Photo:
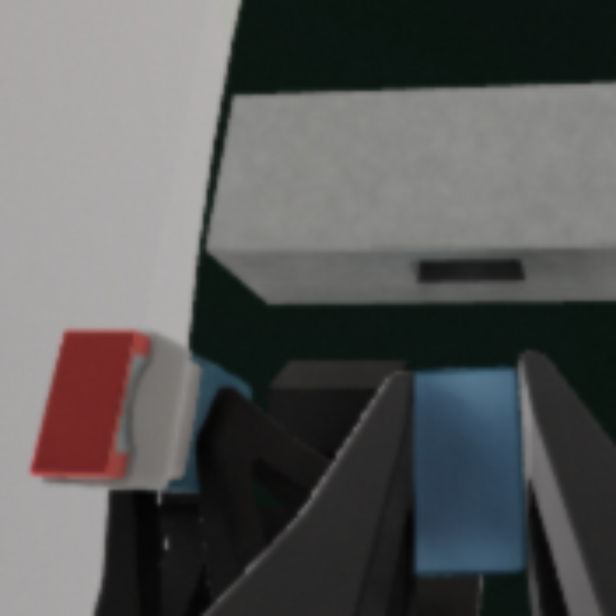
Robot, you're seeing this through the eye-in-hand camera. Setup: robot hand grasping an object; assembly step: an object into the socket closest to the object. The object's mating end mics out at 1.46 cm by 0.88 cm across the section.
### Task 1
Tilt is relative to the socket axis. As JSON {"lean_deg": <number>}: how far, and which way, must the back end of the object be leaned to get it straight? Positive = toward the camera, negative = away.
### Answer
{"lean_deg": 7}

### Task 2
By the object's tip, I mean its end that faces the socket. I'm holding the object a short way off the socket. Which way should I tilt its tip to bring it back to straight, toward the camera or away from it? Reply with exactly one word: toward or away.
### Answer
away

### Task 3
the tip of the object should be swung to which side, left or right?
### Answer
right

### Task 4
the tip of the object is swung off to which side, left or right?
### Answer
left

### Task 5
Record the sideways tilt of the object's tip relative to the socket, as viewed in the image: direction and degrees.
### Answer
Left, 3°
